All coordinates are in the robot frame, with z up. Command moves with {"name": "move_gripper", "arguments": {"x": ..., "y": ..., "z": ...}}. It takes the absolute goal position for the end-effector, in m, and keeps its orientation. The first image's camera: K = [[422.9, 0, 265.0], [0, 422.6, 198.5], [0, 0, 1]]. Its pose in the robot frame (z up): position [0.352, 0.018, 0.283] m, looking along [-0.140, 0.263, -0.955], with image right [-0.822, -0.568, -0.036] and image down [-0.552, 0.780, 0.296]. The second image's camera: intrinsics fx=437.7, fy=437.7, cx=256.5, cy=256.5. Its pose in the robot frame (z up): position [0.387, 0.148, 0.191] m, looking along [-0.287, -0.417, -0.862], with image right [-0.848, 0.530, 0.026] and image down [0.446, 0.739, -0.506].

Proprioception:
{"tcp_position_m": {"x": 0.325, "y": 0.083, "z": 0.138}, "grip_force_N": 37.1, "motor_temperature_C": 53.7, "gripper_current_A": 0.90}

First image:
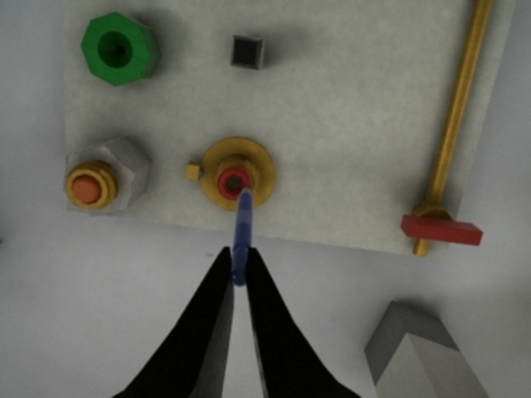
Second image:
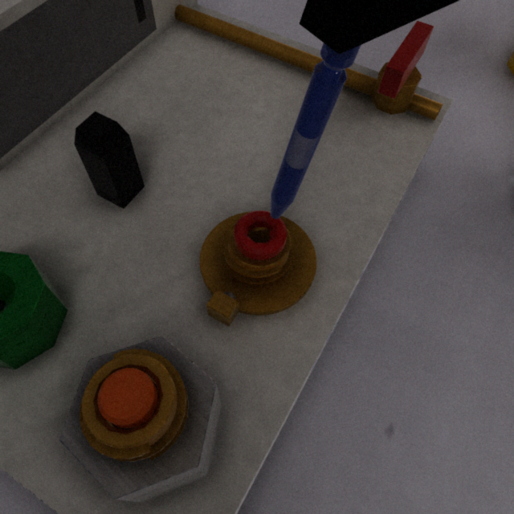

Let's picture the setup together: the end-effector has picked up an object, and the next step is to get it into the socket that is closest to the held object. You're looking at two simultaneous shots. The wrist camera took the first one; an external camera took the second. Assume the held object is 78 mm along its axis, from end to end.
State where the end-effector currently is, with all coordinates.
{"x": 0.325, "y": 0.083, "z": 0.138}
